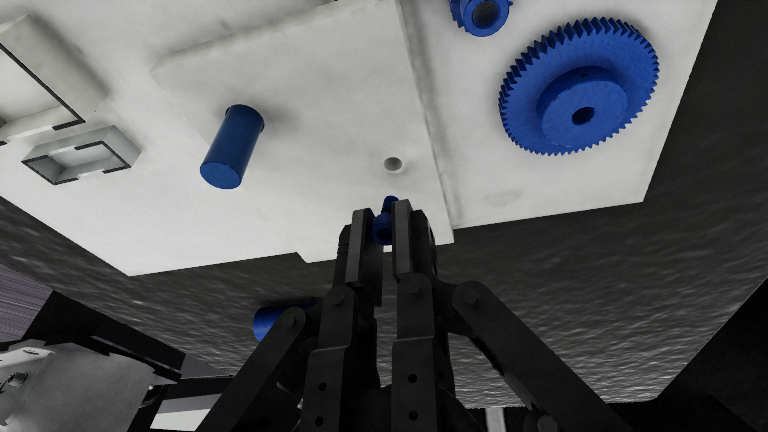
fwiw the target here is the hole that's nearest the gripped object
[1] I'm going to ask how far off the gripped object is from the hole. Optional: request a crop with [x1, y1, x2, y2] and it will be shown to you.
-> [330, 110, 480, 260]
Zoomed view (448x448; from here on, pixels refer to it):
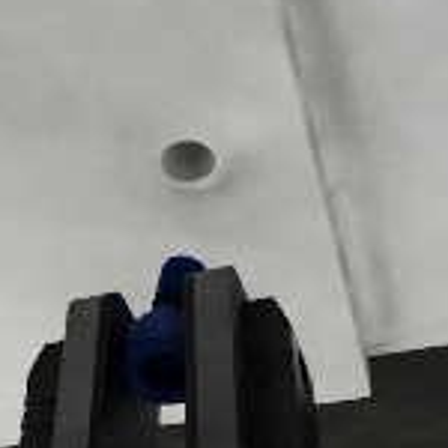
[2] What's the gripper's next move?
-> Tilt the gripped object's rear end 5.8 degrees right and 17.2 degrees to the far side, pivoting on its leading end. Shift the gripped object 5.4 mm to the near side. Then slide it straight in.
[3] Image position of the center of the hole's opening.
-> (187, 162)
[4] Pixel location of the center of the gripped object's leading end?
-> (184, 274)
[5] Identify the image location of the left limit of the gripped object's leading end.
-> (160, 272)
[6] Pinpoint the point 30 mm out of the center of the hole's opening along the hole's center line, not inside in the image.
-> (185, 299)
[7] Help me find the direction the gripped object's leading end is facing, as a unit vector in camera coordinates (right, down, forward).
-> [0.13, -0.55, 0.83]
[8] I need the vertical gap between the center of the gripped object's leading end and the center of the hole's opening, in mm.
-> 20.2 mm
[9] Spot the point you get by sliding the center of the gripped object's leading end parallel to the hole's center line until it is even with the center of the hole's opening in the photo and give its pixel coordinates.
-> (186, 185)
